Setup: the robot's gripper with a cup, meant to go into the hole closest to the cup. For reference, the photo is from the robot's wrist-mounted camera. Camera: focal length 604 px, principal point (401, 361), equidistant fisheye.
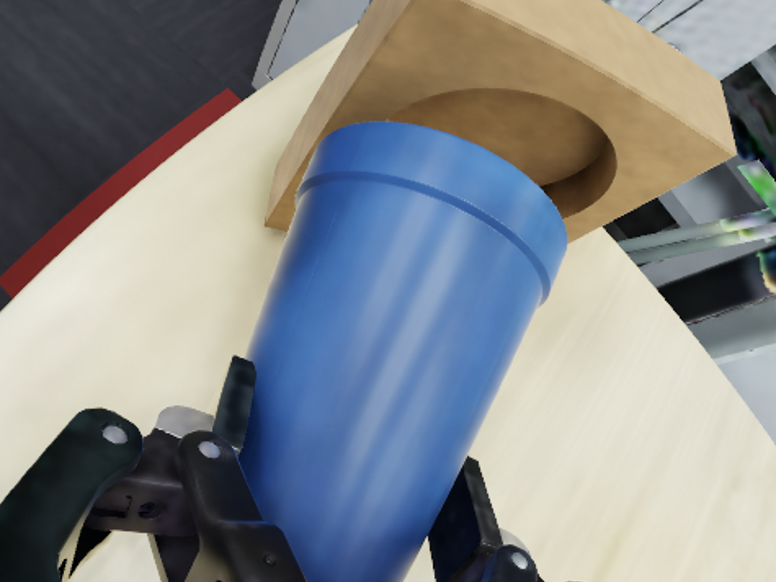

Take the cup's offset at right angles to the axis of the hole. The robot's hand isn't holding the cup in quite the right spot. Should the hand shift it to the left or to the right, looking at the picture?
It should shift it to the right.
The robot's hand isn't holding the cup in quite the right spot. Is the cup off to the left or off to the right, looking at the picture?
It's off to the left.
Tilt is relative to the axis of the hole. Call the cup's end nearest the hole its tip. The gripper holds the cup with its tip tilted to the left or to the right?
The tip is tilted to the right.
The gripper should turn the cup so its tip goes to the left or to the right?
So the tip goes to the left.
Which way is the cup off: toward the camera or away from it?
Toward the camera, 8 mm.
